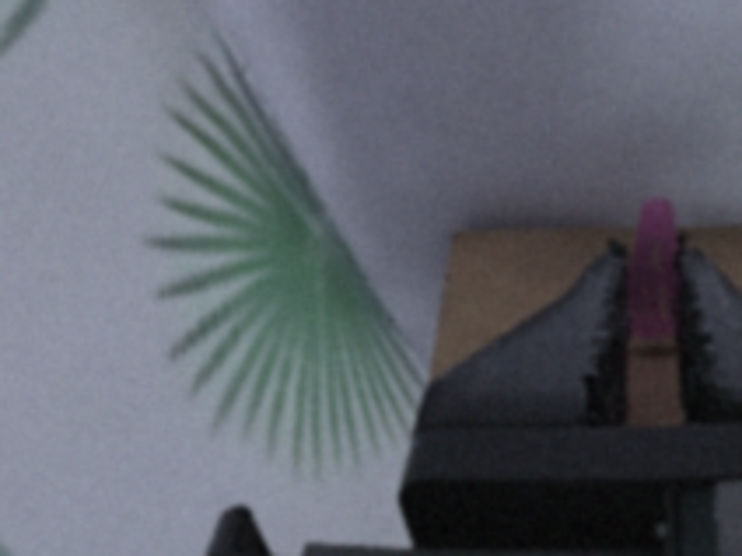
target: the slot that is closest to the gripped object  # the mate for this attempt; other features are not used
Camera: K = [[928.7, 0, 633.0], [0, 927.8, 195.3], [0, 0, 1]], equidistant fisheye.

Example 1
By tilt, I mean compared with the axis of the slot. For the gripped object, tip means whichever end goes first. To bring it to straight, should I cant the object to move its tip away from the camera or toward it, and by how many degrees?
Tip toward the camera, 10°
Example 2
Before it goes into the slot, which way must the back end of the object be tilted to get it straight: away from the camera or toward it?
The back end must be tilted 10° away from the camera.
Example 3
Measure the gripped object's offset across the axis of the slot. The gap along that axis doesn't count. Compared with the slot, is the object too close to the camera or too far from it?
Too close
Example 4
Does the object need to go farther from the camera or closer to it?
Farther from the camera, by 2.2 mm.
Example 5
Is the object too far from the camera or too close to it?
Too close to the camera, by 2.2 mm.
